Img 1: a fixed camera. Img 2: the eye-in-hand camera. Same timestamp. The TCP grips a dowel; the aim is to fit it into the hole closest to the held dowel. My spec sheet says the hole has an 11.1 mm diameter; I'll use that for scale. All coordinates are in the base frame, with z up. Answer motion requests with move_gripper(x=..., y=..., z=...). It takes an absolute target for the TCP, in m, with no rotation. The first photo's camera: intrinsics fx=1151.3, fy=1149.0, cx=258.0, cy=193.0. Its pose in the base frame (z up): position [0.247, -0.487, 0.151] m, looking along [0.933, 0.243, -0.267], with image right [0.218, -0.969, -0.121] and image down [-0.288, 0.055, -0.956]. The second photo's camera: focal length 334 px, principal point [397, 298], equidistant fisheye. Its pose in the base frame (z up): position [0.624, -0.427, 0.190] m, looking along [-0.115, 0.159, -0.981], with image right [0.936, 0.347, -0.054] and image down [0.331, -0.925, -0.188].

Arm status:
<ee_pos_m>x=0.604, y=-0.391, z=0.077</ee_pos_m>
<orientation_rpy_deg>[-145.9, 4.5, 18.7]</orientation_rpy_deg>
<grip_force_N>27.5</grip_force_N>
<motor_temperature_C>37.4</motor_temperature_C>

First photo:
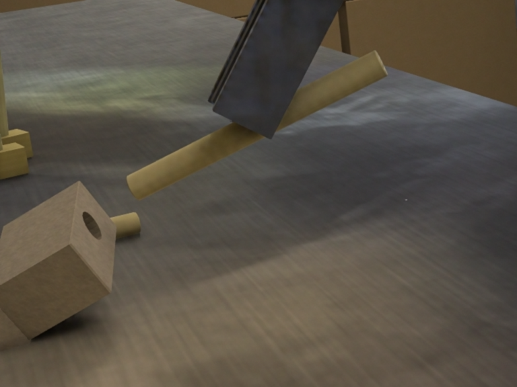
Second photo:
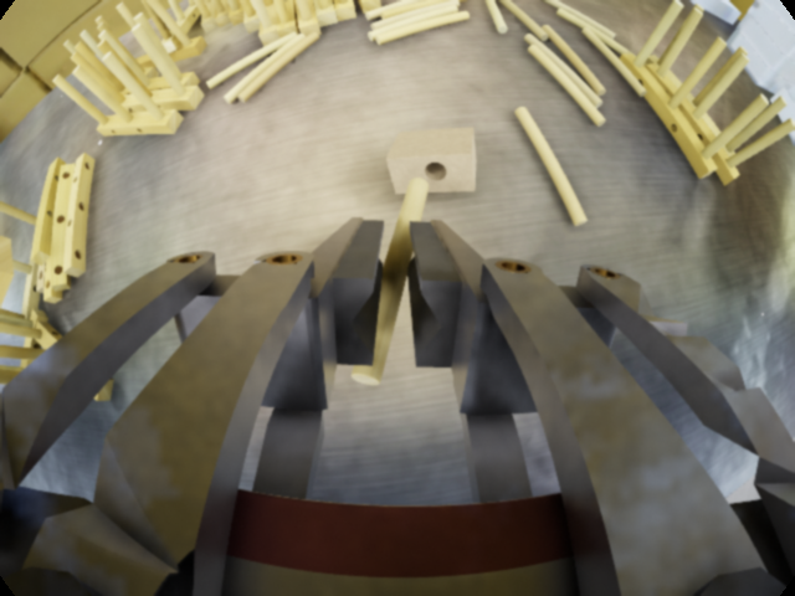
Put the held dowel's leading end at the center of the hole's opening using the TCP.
move_gripper(x=0.607, y=-0.373, z=0.064)
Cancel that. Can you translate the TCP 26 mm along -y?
move_gripper(x=0.604, y=-0.417, z=0.077)
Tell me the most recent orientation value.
[-145.9, 4.5, 18.7]
